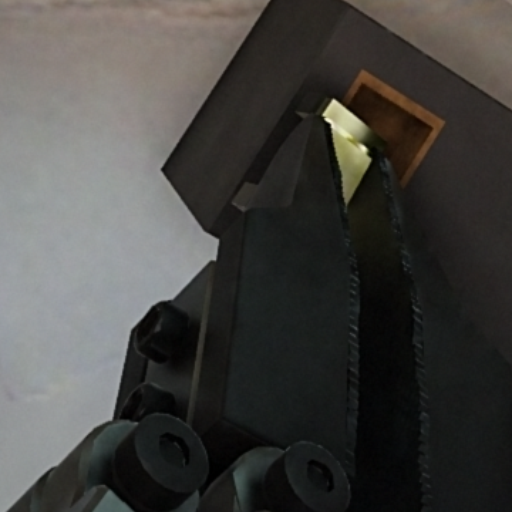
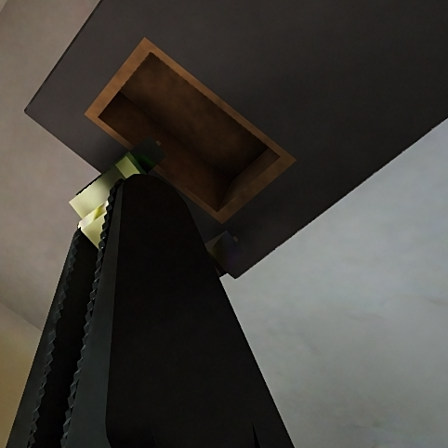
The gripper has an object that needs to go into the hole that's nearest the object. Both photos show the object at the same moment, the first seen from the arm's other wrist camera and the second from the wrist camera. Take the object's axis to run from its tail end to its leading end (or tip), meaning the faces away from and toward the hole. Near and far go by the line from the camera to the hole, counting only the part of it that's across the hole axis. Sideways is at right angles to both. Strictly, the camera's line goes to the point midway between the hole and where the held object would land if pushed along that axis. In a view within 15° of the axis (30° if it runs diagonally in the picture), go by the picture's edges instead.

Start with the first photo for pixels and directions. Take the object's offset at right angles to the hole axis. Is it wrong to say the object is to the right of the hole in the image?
Yes
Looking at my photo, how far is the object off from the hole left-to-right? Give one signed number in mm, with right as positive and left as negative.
-8.9 mm
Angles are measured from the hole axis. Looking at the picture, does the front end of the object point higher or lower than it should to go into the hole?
lower
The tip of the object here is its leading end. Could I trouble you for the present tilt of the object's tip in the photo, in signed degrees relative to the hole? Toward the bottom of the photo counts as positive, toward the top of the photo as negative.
+9°
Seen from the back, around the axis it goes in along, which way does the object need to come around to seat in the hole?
Counterclockwise
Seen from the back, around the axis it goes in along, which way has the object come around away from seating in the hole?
Clockwise
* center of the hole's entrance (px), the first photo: (360, 165)
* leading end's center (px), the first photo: (296, 169)
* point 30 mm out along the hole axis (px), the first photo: (450, 238)
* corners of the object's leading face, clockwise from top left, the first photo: (304, 102), (352, 141), (288, 237), (237, 198)
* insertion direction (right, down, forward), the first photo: [-0.31, -0.16, 0.94]
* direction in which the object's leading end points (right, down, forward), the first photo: [-0.42, 0.00, 0.91]
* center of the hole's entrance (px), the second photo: (185, 136)
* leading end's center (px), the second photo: (174, 205)
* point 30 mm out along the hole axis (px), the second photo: (66, 337)
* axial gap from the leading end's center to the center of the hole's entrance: 0.0016 m
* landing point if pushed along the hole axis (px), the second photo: (179, 197)
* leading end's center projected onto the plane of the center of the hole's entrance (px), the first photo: (292, 166)
